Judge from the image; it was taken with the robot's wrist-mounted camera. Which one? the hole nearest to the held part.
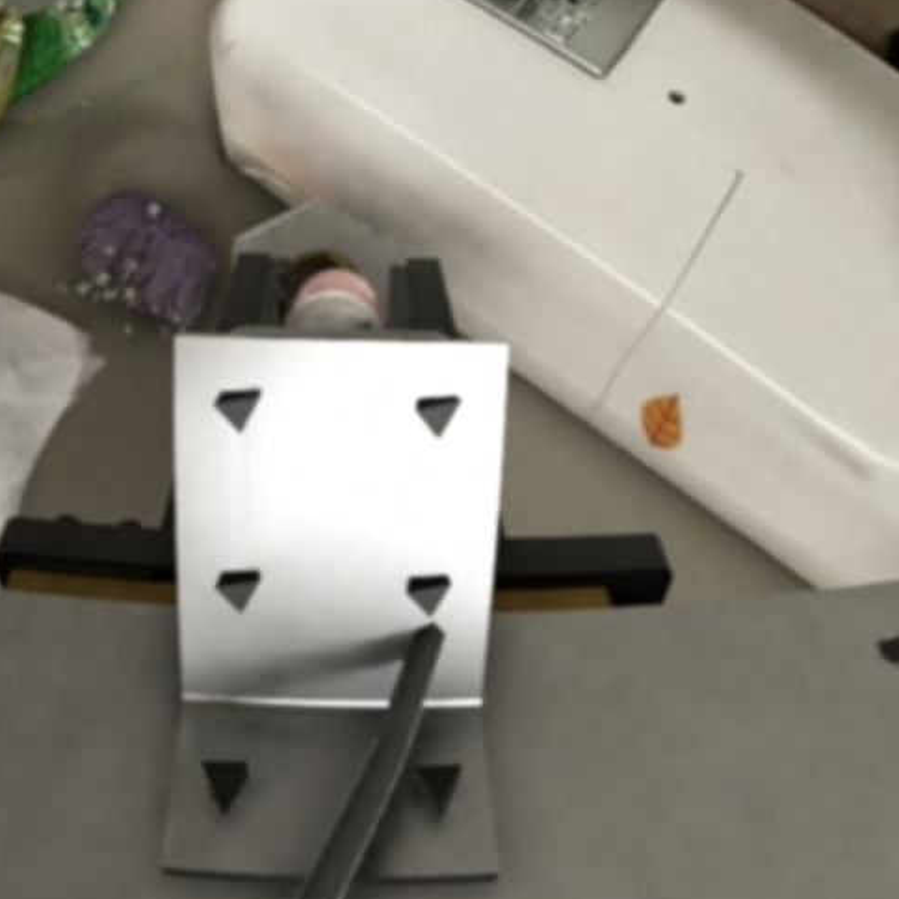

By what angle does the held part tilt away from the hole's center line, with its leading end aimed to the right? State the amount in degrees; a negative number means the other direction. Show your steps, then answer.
Leading end at [335, 312]
20 mm back along its center line: [335, 322]
If it were straight, that would be at [347, 321]
The difference has a component of 12.8 px to the left
At about 4.42 px/mm, that's 12.8 / 4.42 = 2.9 mm
Its tail end leans asin(2.9 / 20) = 8° that way, so its leading end points to the right
Answer: 8

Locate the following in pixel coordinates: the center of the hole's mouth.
[319, 296]

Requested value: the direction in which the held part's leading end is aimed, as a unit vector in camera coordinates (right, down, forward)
[-0.03, -0.04, 1.00]

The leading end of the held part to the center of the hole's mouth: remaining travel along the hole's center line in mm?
Hard to tell when looking along the axis: about 8 to 34 mm. A look from the side would settle it.

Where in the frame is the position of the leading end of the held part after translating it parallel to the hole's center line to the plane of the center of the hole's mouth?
[320, 301]

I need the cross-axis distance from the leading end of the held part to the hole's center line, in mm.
1.5 mm
